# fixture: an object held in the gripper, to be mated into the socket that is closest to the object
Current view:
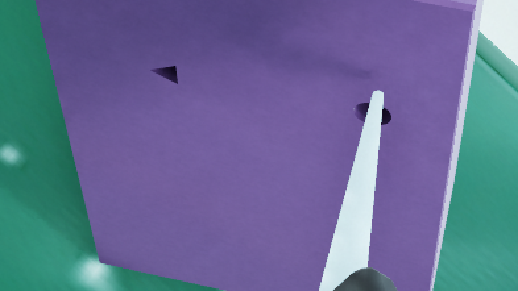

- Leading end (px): (378, 94)
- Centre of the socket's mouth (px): (372, 114)
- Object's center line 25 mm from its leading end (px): (349, 252)
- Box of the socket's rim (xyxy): [353, 102, 391, 125]
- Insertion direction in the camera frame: [0.23, -0.76, 0.60]
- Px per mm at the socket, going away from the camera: 4.1
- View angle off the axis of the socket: 57.4°
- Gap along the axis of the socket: 3.0 mm
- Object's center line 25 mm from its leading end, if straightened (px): (335, 269)
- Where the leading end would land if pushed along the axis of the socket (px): (382, 75)
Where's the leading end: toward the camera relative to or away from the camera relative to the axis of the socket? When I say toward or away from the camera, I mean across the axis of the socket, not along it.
Toward
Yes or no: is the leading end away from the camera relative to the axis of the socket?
No
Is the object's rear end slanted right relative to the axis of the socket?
Yes
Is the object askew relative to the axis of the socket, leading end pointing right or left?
Left
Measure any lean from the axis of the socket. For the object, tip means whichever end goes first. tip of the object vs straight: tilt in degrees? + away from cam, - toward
+9.9°
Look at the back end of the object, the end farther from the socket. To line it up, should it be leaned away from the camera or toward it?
Away
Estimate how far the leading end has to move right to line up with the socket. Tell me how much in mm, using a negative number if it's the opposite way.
-0.1
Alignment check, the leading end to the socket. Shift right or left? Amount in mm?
Left, 0.1 mm
